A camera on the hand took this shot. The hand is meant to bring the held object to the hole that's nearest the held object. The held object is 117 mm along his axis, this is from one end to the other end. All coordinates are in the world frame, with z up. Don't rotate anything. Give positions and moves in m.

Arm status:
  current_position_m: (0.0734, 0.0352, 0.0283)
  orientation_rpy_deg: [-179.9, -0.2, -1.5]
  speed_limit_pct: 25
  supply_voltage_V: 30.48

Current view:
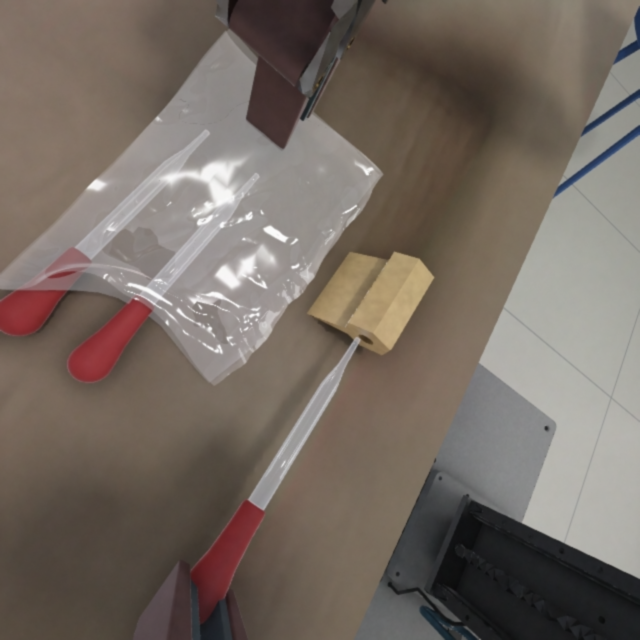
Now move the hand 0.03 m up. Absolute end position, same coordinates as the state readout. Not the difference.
(0.0734, 0.0352, 0.0583)
